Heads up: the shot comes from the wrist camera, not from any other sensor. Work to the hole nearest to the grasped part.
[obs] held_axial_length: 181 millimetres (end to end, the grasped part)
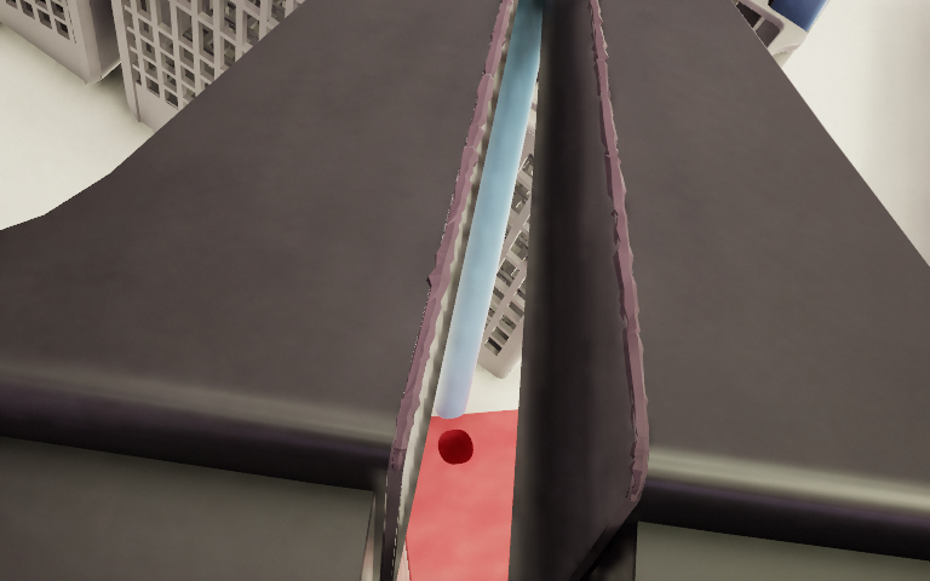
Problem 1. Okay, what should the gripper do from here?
Swing the grasped part's rear end 7° right, pivoting on its leading end. Move the grasped part 3.4 mm right and 7.0 mm toward the bottom of the picture. Then guide it straight in.
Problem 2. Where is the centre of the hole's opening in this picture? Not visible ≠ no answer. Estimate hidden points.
[455, 446]
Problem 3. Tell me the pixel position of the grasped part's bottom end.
[449, 405]
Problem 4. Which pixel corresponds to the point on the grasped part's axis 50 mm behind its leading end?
[466, 321]
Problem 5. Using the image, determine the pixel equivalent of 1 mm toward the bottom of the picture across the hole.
4.1
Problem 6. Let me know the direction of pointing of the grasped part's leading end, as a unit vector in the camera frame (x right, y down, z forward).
[-0.07, 0.42, 0.91]
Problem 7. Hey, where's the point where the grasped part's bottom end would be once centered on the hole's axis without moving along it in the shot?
[464, 435]
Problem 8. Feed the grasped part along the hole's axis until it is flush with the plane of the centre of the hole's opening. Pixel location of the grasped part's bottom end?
[442, 417]
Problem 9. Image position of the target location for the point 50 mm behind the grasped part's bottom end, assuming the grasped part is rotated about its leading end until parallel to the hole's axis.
[500, 321]
